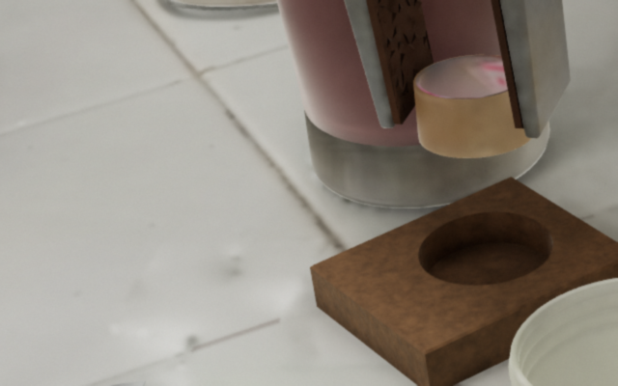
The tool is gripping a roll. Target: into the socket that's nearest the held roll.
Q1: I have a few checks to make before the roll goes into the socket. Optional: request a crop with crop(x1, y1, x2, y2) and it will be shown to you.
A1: crop(280, 0, 610, 330)
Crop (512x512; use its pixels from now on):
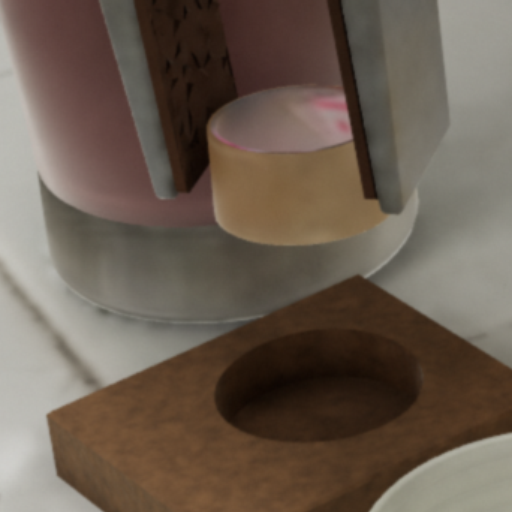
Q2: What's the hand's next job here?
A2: Tilt the roll's top 4° nearer to the camera, pivoting on its lower end. Shift the roll 2 mm to the left and 4 mm nearer to the camera. Then slide it straight in.
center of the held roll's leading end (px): (308, 205)
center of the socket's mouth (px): (320, 384)
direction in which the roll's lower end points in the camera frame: [0.13, 0.89, 0.43]
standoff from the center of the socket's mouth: 33 mm
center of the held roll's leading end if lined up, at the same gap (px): (298, 217)
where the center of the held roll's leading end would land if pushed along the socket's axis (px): (330, 371)
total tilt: 4°
